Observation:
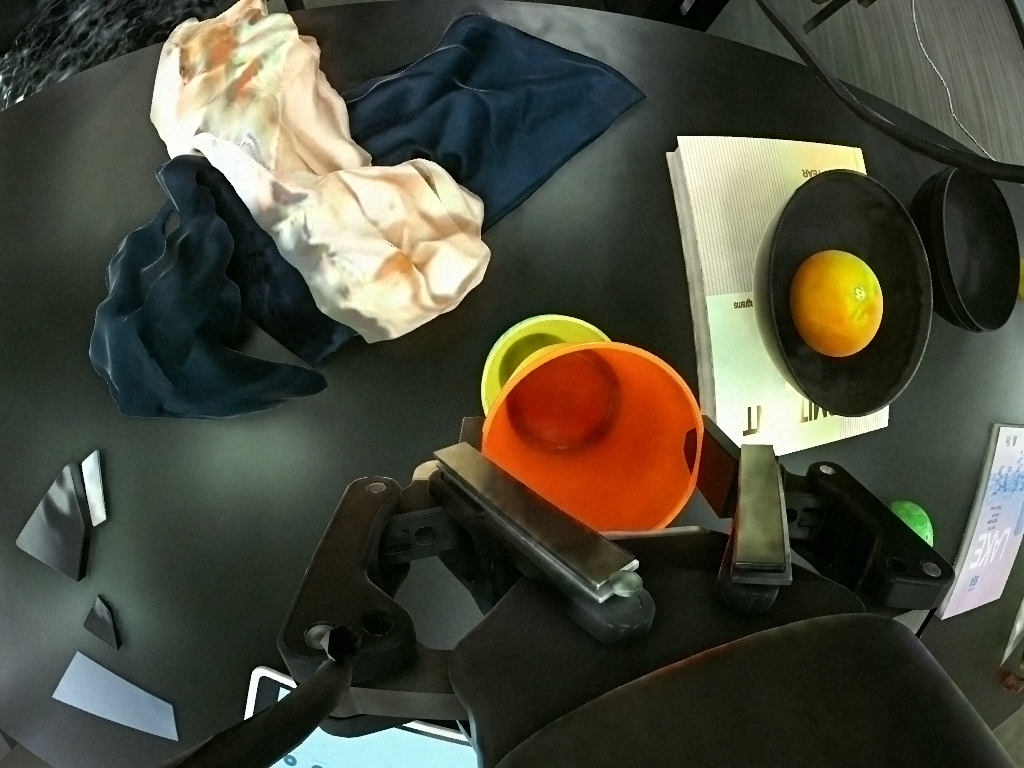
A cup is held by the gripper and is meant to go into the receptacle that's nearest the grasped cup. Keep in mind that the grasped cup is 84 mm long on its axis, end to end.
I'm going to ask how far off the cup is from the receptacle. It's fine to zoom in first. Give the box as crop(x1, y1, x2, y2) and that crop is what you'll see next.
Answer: crop(420, 230, 700, 510)
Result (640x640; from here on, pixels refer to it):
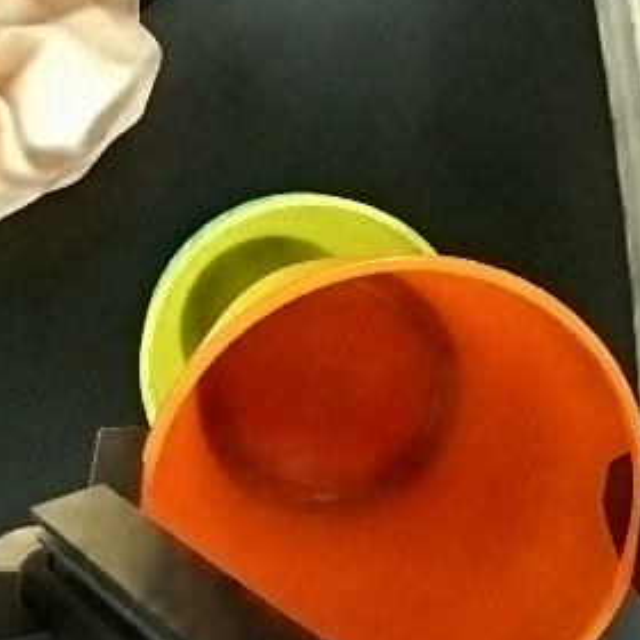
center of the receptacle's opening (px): (312, 368)
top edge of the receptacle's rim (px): (313, 204)
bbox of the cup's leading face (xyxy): [208, 268, 443, 499]
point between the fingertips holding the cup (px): (376, 461)
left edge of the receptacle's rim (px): (148, 369)
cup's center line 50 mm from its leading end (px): (365, 455)
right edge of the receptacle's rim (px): (469, 366)
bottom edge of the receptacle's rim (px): (309, 525)
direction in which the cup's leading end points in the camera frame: [-0.03, -0.20, 0.98]

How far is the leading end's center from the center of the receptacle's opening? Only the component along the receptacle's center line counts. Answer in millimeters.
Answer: Unclear when looking along the axis: about 0 to 23 mm. A side view would help.
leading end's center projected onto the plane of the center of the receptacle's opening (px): (321, 380)

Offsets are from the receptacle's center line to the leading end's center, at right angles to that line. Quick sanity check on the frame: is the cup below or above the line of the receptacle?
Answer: Below

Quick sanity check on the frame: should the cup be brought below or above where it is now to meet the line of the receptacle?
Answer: Above

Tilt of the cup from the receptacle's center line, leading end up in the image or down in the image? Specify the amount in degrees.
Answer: up, 4.8°
